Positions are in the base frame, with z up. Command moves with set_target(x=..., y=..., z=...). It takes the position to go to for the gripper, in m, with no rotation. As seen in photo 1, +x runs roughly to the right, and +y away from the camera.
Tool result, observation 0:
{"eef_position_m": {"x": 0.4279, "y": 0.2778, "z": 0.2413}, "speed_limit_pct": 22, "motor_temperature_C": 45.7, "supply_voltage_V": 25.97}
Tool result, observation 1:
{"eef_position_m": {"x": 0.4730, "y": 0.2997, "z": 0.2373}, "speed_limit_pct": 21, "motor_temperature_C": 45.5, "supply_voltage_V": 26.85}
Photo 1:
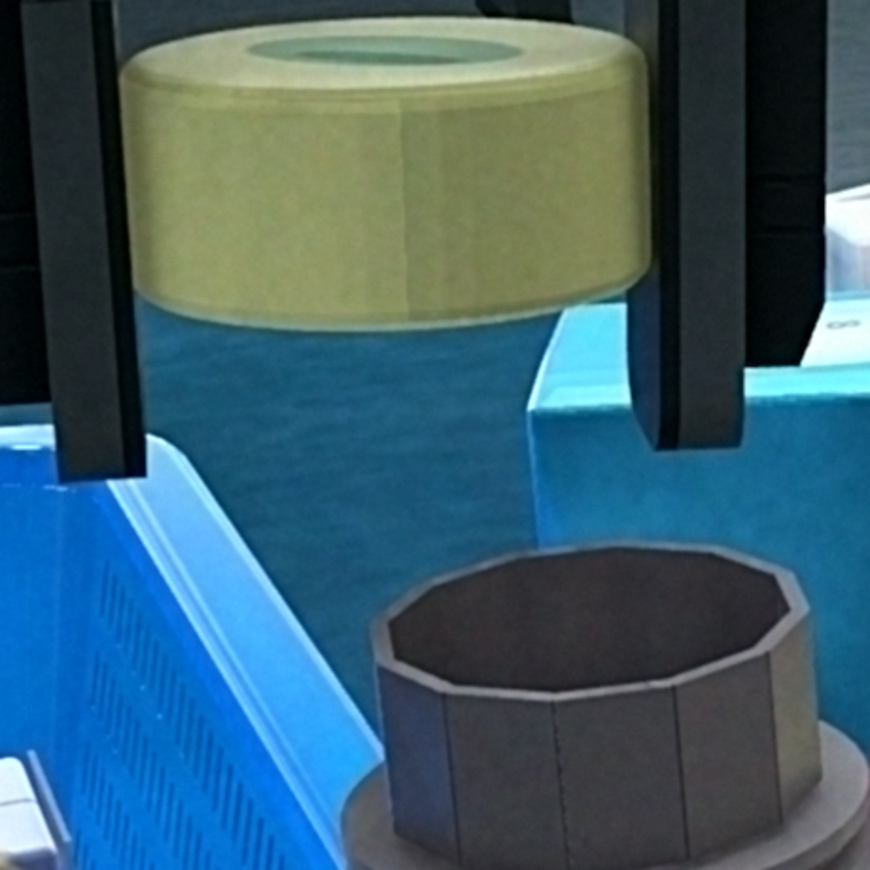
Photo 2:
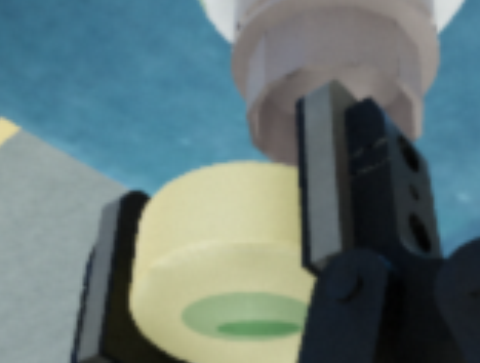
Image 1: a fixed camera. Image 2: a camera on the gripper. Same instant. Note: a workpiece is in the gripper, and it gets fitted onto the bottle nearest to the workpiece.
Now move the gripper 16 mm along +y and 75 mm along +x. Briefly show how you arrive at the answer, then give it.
Now at {"x": 0.4730, "y": 0.2997, "z": 0.2373}
Move by {"x": 0.0750, "y": 0.0160, "z": 0.0000}
x: 0.4730 + 0.0750 = 0.5480
y: 0.2997 + 0.0160 = 0.3157
z: 0.2373 + 0.0000 = 0.2373
Answer: set_target(x=0.5480, y=0.3157, z=0.2373)
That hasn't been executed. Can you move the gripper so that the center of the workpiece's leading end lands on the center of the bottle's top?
set_target(x=0.4849, y=0.2901, z=0.2114)
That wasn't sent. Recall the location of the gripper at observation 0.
{"x": 0.4279, "y": 0.2778, "z": 0.2413}
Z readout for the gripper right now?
0.2373
